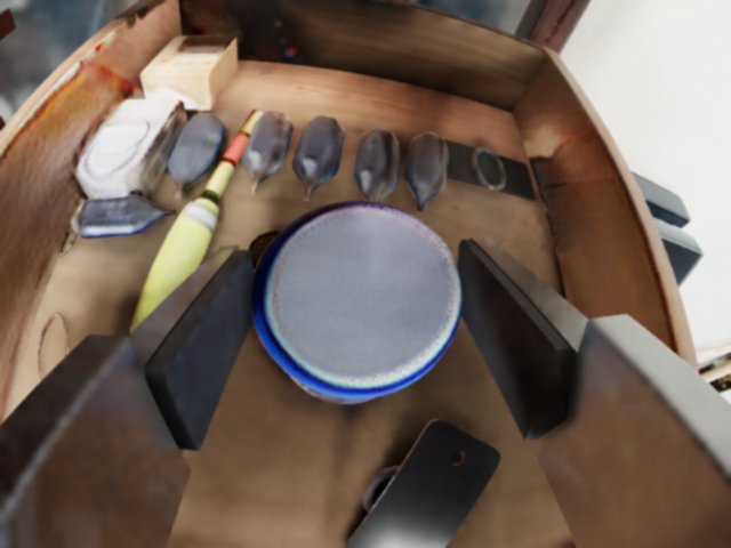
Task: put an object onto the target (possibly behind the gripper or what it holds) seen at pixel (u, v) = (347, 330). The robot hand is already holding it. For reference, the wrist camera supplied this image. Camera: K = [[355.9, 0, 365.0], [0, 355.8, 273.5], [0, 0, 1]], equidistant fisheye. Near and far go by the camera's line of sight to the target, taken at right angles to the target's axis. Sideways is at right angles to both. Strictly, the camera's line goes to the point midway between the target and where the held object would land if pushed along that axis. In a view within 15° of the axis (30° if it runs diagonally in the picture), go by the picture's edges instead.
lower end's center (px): (356, 296)
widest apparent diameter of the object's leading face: 201 px
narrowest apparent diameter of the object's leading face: 183 px
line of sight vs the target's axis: 21 degrees
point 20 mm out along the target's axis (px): (358, 305)
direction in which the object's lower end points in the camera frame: [-0.01, 0.47, 0.88]
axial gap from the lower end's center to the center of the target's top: 31.7 mm
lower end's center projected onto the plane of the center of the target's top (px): (339, 338)
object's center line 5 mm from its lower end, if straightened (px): (360, 286)
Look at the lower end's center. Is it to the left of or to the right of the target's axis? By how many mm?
left, 1.3 mm
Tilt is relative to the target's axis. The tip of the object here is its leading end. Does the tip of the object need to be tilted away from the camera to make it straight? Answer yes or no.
no
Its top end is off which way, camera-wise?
Toward the camera.
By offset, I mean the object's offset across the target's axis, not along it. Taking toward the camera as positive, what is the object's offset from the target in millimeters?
3.4 mm
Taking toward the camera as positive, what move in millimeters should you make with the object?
-3.4 mm
